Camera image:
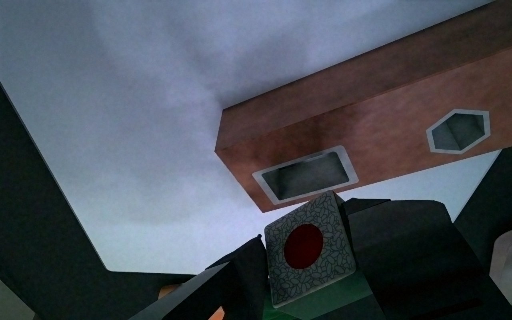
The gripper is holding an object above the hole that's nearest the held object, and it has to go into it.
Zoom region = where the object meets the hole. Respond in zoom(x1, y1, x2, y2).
zoom(180, 70, 430, 320)
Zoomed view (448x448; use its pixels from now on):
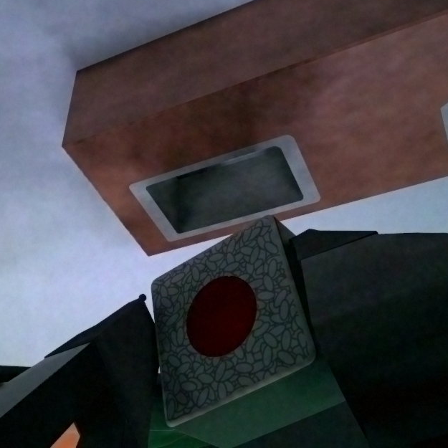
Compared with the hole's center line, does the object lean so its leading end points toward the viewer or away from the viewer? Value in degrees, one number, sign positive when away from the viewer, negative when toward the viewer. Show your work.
If it were straight, the object would be seen about 53° from end-on
It's seen about 56° from end-on
Its back end leans 56 - 53 = 3° away from the viewer, so its leading end points toward the viewer
=> -3
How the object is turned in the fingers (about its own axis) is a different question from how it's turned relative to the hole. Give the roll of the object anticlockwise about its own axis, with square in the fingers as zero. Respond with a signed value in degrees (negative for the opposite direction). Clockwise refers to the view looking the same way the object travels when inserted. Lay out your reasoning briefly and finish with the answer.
Across its leading end, its midline runs from x=172, y=295 to x=292, y=228
Square in the fingers, that would run from x=164, y=289 to x=298, y=235
So it's rolled about 11° anticlockwise
=> +11
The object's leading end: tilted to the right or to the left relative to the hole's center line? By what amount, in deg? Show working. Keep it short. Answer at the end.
Leading end at x=229, y=263
30 mm back along its center line: x=259, y=376
If it were straight, that would be at x=237, y=376
The difference has a component of 23.0 px to the right
At about 4.68 px/mm, that's 23.0 / 4.68 = 4.9 mm
Its back end leans asin(4.9 / 30) = 9° that way, so its leading end points to the left
=> left, 9°
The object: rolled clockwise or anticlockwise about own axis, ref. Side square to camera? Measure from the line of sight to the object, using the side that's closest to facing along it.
anticlockwise
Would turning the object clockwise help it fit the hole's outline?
Yes.
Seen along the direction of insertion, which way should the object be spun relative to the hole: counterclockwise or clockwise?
It should be spun clockwise.
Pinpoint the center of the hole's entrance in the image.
x=224, y=192
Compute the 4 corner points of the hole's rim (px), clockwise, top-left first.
x=144, y=186, x=278, y=144, x=305, y=199, x=178, y=234
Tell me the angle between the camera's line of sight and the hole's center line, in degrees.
47°
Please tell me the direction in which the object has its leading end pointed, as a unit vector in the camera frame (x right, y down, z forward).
[-0.12, -0.70, 0.70]
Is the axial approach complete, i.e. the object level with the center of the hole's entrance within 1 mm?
no
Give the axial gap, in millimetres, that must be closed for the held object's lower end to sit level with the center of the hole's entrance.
24.1 mm
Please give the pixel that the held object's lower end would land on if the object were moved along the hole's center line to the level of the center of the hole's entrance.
x=224, y=192
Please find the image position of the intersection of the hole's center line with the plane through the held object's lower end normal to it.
x=229, y=263
